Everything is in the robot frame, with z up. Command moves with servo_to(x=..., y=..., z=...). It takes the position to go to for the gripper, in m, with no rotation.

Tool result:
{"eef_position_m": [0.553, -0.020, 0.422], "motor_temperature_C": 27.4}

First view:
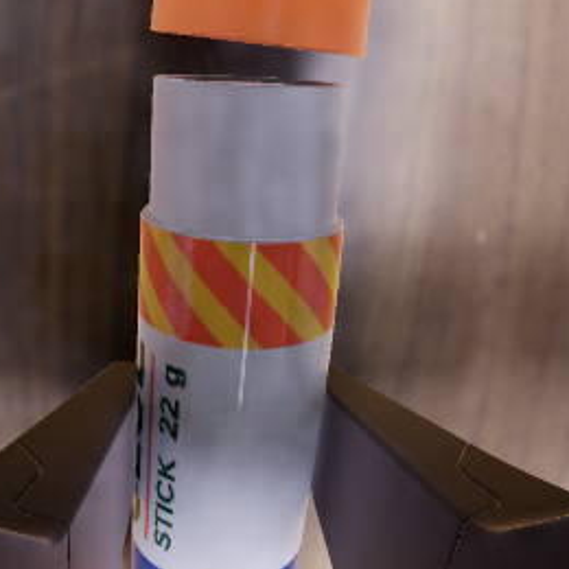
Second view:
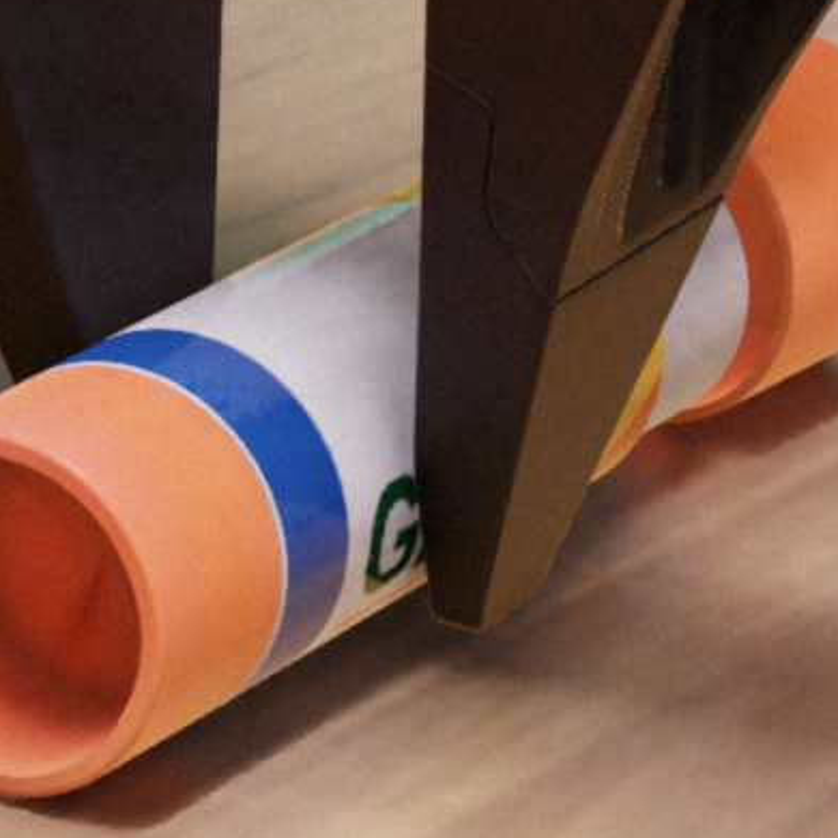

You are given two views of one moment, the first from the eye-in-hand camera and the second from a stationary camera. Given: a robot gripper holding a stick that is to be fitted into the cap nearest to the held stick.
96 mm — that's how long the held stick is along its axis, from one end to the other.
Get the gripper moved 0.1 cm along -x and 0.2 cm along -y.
servo_to(x=0.552, y=-0.022, z=0.422)
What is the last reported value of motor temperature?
27.4 C
